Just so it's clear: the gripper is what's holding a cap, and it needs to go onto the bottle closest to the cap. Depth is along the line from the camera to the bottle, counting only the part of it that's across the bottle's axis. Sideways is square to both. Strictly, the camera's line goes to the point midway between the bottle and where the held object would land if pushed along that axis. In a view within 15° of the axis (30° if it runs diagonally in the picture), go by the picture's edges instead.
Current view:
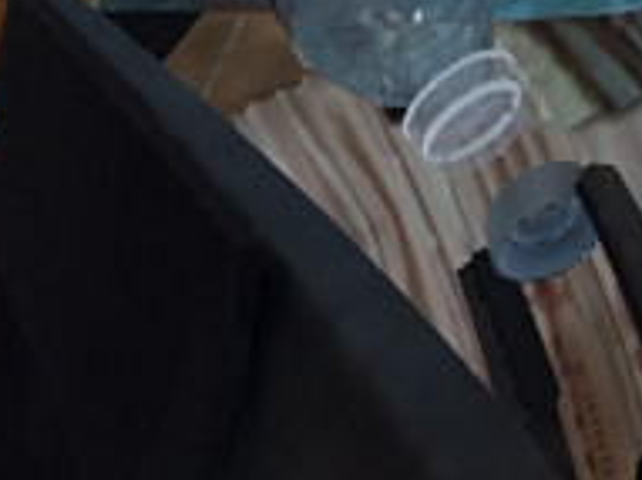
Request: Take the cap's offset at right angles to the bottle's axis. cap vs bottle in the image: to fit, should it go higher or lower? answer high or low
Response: low

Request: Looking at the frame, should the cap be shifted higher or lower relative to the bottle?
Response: Lower

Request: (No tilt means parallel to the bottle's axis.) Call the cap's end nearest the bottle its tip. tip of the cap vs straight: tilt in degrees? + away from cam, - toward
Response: +17°
